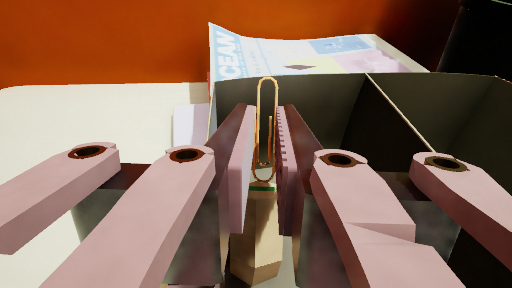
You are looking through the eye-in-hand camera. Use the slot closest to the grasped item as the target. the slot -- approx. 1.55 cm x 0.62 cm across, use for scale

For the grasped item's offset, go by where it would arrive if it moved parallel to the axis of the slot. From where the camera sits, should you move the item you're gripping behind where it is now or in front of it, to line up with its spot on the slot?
In front
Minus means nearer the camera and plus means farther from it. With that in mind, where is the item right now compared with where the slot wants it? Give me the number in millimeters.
+2 mm
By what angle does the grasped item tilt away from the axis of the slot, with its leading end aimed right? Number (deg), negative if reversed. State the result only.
0
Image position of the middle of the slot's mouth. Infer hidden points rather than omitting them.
(257,188)
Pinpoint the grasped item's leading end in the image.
(263,182)
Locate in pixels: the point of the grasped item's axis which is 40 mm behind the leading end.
(265,93)
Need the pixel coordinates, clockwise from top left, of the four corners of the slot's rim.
(241,185), (274,187), (275,191), (239,190)
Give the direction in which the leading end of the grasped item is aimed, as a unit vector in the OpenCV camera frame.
[-0.02, 0.98, 0.19]
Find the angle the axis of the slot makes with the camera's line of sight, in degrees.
72 degrees
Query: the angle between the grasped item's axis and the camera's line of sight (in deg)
70 degrees
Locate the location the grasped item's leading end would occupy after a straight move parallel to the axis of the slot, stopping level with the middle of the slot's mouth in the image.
(263,187)
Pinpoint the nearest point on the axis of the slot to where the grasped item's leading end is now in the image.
(257,184)
